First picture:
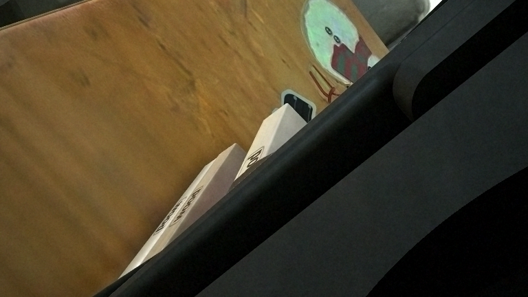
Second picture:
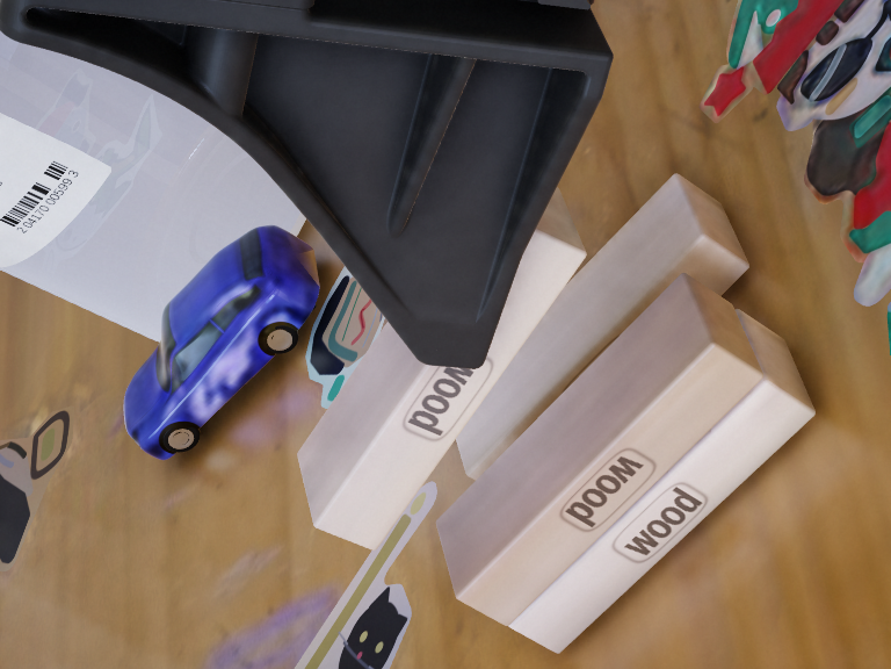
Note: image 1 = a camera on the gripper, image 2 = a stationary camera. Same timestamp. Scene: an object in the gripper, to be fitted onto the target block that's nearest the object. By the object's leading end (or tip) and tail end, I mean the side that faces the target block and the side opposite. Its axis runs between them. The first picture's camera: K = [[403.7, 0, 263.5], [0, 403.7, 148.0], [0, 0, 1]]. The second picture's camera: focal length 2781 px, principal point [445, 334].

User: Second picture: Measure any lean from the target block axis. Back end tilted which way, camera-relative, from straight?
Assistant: Away from the camera.
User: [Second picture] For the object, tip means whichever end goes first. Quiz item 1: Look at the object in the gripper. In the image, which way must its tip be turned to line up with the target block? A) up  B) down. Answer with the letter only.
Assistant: B
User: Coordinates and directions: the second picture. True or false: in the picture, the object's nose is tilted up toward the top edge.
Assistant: True
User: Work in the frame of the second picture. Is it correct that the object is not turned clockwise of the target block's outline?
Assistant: Yes
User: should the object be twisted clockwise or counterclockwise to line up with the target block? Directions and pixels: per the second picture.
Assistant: clockwise
